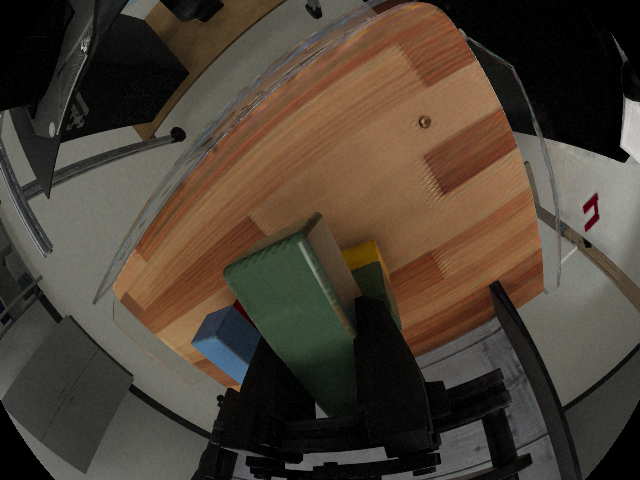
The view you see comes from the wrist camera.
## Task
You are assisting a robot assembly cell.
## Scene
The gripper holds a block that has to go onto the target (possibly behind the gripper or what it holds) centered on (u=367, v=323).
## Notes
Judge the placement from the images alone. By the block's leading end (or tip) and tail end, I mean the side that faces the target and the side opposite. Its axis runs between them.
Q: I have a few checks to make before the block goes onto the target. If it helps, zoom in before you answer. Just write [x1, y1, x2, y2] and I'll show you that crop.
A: [150, 100, 450, 400]
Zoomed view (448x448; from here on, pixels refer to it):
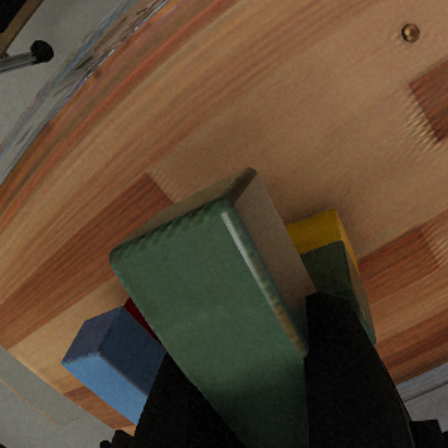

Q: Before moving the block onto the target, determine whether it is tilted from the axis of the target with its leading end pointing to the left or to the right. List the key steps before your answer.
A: Leading end at (277, 323)
20 mm back along its center line: (268, 370)
If it were straight, that would be at (274, 380)
The difference has a component of 5.5 px to the left
At about 4.08 px/mm, that's 5.5 / 4.08 = 1.3 mm
Its tail end leans asin(1.3 / 20) = 4° that way, so its leading end points to the right
Answer: right

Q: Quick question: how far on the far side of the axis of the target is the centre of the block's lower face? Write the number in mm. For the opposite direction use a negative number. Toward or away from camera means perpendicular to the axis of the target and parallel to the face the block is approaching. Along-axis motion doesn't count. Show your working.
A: Leading end at (277, 323), target at (325, 333)
Gap along the axis ≈ 8.6 mm
Pushed straight on, it lands at (278, 303)
Its miss has a component of 31.6 px nearer to the camera
Scale that way ≈ 2.19 px/mm
Offset = 31.6 / 2.19 = 14.4 mm
Answer: -14.4

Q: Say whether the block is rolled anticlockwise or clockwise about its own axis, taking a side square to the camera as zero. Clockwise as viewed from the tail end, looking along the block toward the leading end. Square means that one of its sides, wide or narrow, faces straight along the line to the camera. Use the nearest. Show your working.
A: Across its leading end, its midline runs from (233, 337) to (326, 307)
Square to the camera, that would run from (227, 313) to (329, 332)
So it's rolled about 35° anticlockwise
Answer: anticlockwise

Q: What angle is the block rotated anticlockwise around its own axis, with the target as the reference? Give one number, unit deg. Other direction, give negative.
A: -3

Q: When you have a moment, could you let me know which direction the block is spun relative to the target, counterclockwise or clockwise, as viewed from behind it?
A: Clockwise

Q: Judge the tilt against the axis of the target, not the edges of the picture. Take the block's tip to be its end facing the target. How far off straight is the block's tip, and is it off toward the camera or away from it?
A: 11°, away from the camera

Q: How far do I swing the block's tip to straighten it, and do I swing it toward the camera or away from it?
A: 11°, toward the camera

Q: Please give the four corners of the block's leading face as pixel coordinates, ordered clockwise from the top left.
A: (157, 211), (254, 163), (373, 404), (292, 425)

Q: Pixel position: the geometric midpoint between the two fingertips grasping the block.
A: (269, 339)

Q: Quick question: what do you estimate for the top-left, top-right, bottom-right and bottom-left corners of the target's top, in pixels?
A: (263, 321), (350, 287), (381, 343), (304, 370)

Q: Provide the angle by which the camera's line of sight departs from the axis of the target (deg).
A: 48

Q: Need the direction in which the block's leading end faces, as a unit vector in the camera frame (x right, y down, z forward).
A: [0.17, -0.30, 0.94]

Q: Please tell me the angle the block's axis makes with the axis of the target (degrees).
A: 12
